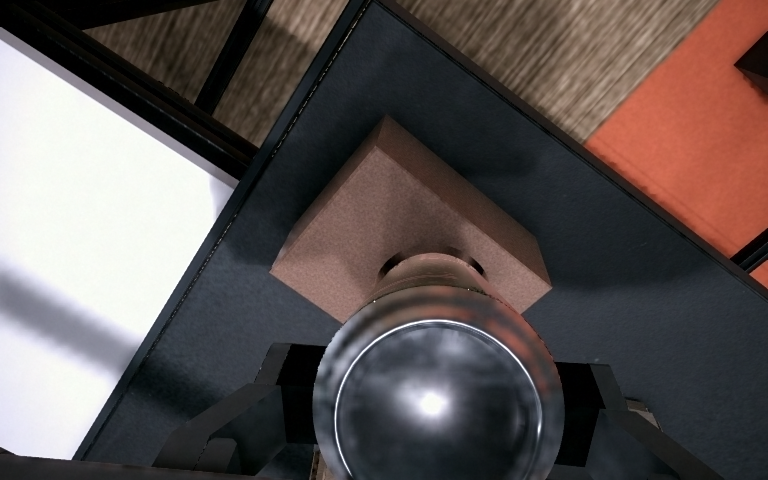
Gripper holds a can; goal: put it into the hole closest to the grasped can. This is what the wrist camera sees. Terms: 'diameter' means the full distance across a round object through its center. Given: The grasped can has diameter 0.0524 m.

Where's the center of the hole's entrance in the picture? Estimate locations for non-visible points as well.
[431, 295]
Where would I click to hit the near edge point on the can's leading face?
[433, 252]
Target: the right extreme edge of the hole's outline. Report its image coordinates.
[491, 297]
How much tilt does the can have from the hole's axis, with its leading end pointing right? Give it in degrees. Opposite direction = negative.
0
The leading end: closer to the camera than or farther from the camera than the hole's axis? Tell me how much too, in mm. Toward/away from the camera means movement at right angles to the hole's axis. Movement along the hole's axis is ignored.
0 mm
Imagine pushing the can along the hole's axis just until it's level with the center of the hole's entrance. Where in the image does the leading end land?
[433, 296]
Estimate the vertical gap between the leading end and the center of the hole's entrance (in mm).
12 mm
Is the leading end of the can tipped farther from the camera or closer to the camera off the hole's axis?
Farther
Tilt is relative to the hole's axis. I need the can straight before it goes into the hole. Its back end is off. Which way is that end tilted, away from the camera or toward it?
Toward the camera.
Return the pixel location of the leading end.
[432, 311]
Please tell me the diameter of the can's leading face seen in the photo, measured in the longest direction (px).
119 px
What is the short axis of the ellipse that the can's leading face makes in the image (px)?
116 px
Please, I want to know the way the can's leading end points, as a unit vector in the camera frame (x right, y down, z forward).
[0.08, -0.03, 1.00]
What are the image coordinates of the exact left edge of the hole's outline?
[373, 294]
